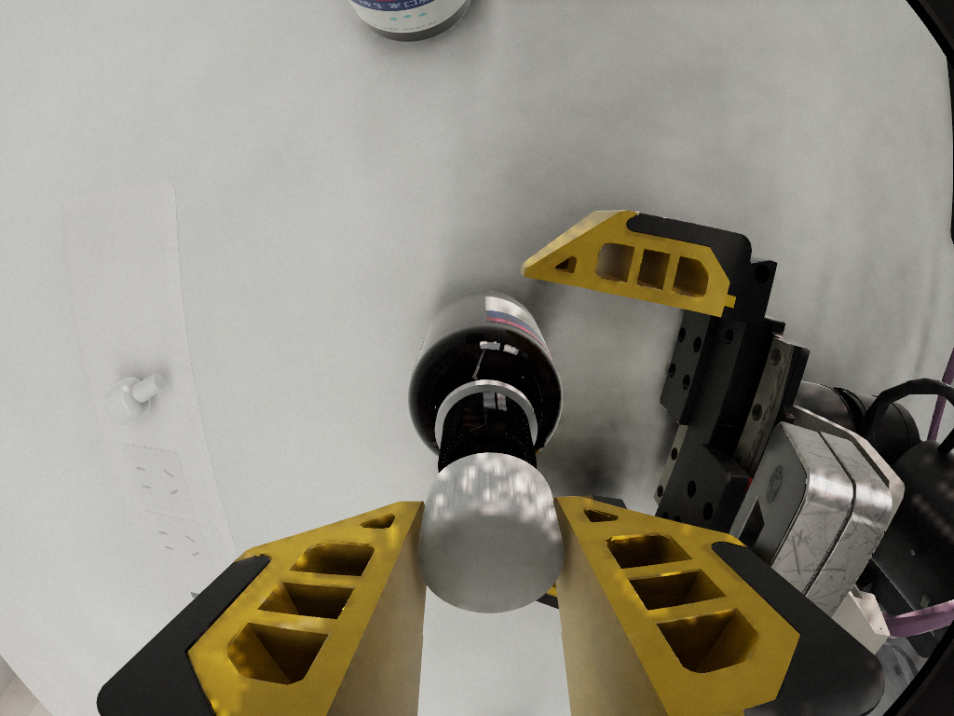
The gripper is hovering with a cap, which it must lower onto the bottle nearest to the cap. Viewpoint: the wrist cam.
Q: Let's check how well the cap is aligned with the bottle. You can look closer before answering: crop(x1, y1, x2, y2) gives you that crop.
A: crop(390, 380, 660, 650)
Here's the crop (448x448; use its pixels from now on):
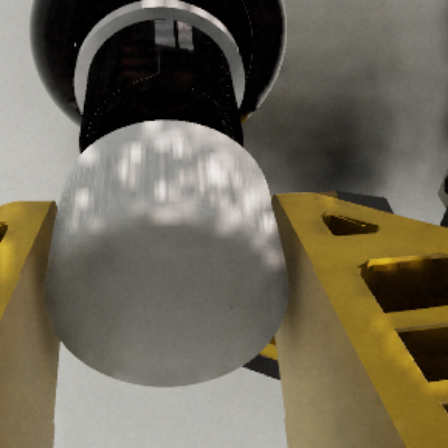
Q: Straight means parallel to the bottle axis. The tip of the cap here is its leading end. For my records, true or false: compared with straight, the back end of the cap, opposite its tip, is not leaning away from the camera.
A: True
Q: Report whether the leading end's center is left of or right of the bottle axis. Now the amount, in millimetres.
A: 0 mm
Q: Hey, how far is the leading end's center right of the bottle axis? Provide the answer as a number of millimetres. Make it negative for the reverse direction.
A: 0
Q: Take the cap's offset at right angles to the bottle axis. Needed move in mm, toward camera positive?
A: 3 mm
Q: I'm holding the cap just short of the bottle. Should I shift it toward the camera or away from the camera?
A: I should shift it toward the camera.
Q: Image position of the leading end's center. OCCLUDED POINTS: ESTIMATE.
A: (164, 212)
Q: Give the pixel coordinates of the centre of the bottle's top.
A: (161, 145)
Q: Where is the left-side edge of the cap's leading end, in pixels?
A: (59, 213)
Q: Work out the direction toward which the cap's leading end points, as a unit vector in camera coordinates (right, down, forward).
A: [0.01, -0.27, 0.96]
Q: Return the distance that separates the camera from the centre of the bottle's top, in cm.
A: 11.2 cm
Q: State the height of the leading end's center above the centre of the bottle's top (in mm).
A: 12 mm
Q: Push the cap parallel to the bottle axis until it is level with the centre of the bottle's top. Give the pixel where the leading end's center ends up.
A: (163, 161)
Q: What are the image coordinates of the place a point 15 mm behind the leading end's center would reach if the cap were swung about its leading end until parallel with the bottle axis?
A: (167, 290)
